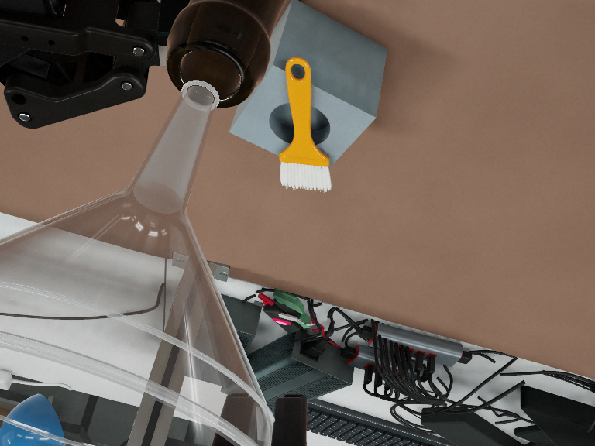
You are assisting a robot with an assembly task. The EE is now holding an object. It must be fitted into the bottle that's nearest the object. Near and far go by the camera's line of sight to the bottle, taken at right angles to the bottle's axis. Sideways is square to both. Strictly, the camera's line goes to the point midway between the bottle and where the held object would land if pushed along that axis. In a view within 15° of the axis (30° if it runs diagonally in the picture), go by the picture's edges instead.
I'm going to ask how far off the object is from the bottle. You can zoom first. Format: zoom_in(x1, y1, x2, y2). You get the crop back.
zoom_in(100, 10, 290, 200)
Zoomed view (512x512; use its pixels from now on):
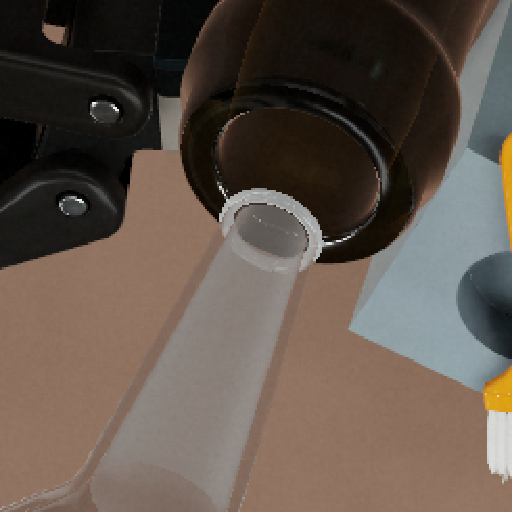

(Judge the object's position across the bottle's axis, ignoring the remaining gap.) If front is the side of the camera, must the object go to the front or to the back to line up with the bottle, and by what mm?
To the front, 3.1 mm.

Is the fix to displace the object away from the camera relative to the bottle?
No

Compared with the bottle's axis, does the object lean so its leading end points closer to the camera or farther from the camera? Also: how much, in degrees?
farther, 1°
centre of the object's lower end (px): x=273, y=226
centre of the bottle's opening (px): x=295, y=178
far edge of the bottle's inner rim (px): x=275, y=233
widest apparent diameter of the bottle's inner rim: 175 px
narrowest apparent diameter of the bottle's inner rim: 120 px
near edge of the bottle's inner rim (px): x=318, y=119
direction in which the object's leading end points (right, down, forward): [0.20, -0.79, 0.58]
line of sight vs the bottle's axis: 46°

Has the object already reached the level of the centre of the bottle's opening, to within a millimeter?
no
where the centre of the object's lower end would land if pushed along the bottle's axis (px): x=285, y=194
